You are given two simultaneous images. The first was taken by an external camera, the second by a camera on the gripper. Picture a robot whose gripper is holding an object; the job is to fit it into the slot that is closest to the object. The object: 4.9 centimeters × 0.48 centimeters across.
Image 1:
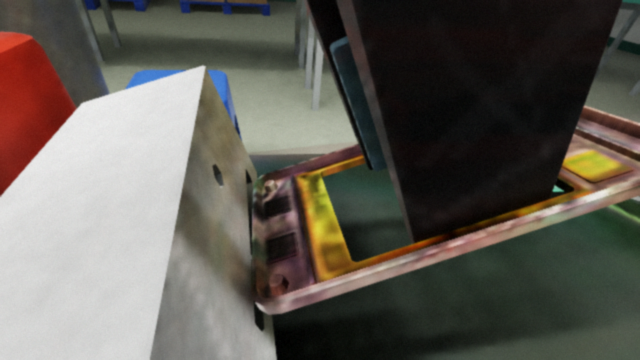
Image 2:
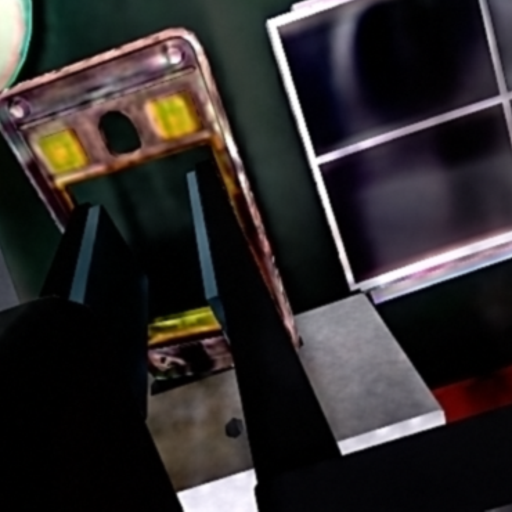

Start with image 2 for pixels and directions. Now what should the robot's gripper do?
Turn the object 8.7° counterclockwise, as seen from its back end. Then push it straight in.
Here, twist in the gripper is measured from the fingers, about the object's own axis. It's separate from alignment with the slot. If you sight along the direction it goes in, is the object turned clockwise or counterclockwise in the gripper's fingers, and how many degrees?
Clockwise, 8.6 degrees
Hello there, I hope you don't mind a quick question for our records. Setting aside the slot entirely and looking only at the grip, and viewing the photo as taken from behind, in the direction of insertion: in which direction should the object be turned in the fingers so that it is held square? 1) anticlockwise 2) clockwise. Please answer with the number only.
1
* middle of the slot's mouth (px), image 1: [253, 232]
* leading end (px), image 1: [255, 232]
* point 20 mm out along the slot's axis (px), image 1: [326, 208]
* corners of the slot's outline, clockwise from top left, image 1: [245, 167], [251, 179], [264, 334], [255, 324]
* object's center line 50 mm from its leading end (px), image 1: [438, 173]
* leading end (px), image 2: [225, 362]
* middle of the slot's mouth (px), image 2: [225, 363]
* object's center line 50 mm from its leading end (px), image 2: [165, 233]
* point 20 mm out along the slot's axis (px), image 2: [203, 317]
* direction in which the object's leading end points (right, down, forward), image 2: [0.32, 0.86, 0.41]
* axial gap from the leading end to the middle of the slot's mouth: 0 mm
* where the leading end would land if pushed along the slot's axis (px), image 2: [225, 363]
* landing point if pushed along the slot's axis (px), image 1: [253, 233]
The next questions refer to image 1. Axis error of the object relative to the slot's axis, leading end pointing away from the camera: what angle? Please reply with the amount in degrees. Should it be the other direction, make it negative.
+0.7
